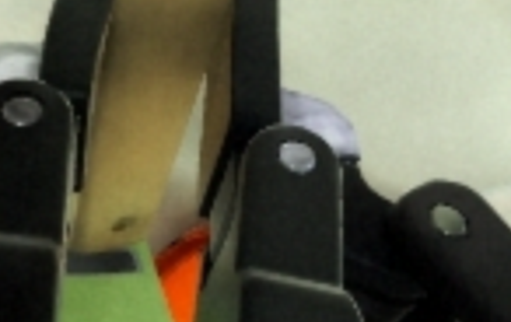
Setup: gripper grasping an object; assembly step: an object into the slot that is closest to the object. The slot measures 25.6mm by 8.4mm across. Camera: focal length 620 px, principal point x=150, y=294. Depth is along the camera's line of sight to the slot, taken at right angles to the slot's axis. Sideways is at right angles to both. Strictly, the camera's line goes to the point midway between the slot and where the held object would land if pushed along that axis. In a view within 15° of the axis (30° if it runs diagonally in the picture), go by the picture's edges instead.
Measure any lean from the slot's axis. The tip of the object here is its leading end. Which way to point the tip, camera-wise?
Toward the camera.

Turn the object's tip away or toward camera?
toward

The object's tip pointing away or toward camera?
away

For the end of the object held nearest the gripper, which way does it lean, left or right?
left

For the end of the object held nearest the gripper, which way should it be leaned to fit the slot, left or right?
right
